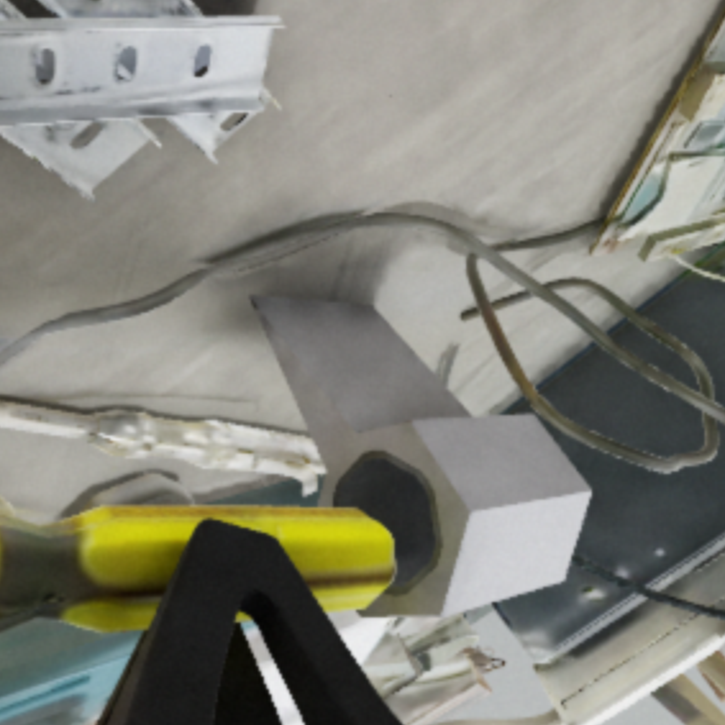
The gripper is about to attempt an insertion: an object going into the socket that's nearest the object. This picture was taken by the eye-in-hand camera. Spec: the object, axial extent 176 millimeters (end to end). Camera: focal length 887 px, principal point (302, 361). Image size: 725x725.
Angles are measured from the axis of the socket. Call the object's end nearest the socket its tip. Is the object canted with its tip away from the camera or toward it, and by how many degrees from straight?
Tip toward the camera, 4.0°
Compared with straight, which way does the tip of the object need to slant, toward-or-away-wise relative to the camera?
Away from the camera
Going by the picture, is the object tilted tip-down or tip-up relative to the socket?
tip-down
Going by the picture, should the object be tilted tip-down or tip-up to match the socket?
tip-up
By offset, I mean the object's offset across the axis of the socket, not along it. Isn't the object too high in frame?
No
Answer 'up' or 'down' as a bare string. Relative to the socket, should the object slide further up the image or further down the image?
up
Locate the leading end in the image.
(378, 558)
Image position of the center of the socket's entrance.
(384, 521)
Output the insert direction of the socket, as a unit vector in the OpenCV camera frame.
[0.72, 0.01, 0.69]
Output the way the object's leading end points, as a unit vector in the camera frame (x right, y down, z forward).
[0.79, 0.12, 0.61]
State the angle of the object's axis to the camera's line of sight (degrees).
47.1°
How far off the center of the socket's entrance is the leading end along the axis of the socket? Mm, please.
3.3 mm
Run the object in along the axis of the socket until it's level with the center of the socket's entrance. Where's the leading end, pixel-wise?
(389, 556)
